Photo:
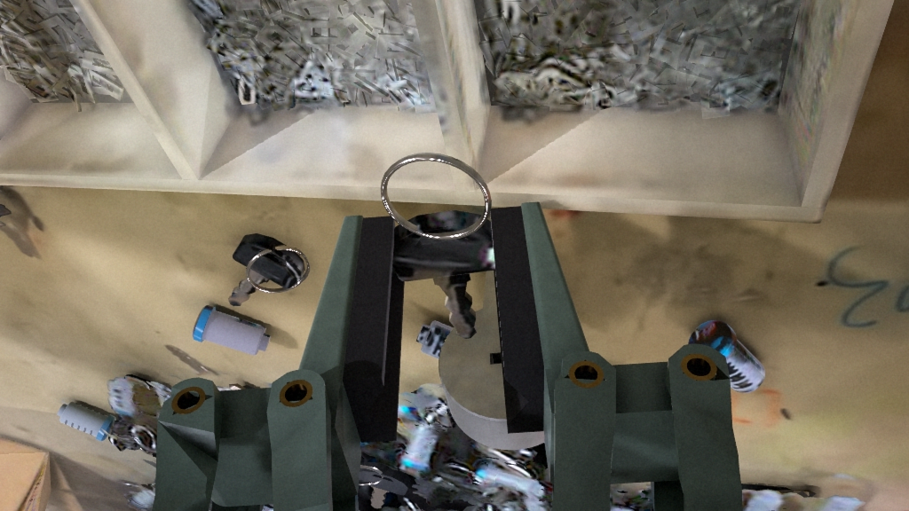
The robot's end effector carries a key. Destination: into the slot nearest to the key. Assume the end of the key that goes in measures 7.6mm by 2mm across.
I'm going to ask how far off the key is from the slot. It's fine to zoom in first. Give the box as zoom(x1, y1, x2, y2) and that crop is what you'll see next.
zoom(410, 260, 560, 410)
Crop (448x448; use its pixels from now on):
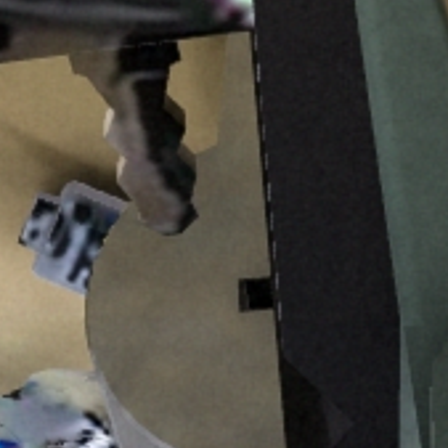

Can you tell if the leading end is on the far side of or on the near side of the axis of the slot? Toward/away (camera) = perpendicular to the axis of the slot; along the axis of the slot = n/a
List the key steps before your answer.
Leading end at (172, 226), slot at (289, 291)
Gap along the axis ≈ 12.0 mm
Pushed straight in, it lands at (187, 293)
Its miss has a component of 17.2 px to the far side
Scale that way ≈ 8.11 px/mm
Offset = 17.2 / 8.11 = 2.1 mm
Answer: Far side

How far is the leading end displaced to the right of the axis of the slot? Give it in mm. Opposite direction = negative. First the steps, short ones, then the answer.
Leading end at (172, 226), slot at (289, 291)
Gap along the axis ≈ 12.0 mm
Pushed straight in, it lands at (187, 293)
Its miss has a component of 100.0 px left
Scale that way ≈ 9.69 px/mm
Offset = 100.0 / 9.69 = 10.3 mm
Answer: -10.3

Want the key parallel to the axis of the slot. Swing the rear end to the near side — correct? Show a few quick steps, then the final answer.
If it were straight, the key would be seen about 36° from end-on
It's seen about 30° from end-on
Its rear end leans 36 - 30 = 6° to the near side, so its leading end points to the far side
Answer: No
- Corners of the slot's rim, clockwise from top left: (244, 280), (332, 272), (334, 301), (245, 309)
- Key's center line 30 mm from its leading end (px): (126, 58)
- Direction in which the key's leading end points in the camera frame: [0.15, 0.58, 0.80]
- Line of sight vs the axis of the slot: 34 degrees
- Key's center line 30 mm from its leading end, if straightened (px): (126, 30)
